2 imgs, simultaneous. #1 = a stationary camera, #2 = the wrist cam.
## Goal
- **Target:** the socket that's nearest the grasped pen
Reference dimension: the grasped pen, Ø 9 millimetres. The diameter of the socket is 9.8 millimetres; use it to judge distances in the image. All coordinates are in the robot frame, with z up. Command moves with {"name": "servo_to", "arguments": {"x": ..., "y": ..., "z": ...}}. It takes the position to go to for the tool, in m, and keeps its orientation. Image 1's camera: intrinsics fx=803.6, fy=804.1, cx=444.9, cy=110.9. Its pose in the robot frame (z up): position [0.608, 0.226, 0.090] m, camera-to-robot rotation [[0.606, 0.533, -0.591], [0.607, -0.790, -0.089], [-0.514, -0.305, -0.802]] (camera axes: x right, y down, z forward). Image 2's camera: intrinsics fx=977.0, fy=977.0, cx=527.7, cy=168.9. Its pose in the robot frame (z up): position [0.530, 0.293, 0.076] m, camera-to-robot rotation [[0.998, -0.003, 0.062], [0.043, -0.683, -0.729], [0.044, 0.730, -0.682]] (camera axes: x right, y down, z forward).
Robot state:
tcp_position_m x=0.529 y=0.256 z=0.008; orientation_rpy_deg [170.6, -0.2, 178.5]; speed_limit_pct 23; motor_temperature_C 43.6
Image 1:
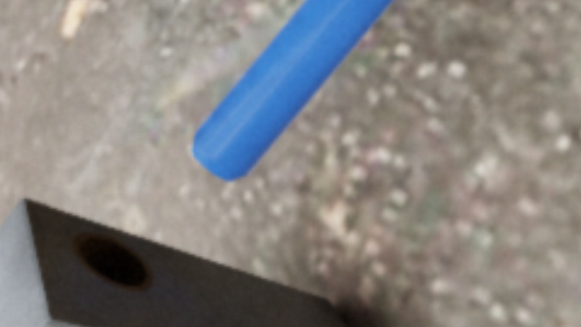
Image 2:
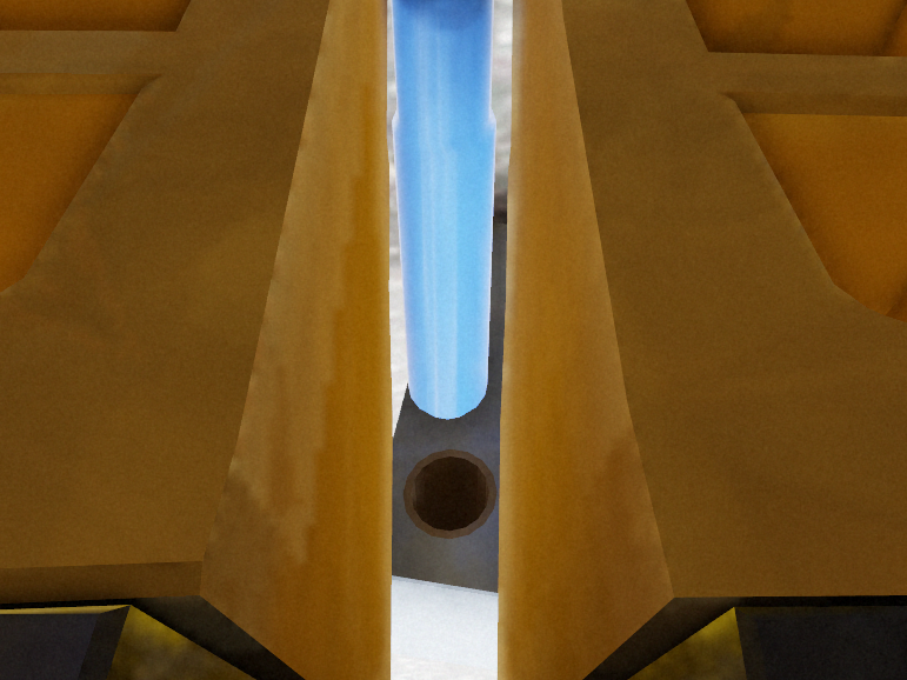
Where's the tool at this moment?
x=0.529 y=0.256 z=0.008

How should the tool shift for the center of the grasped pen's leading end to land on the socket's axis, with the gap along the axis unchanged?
{"name": "servo_to", "arguments": {"x": 0.529, "y": 0.256, "z": 0.012}}
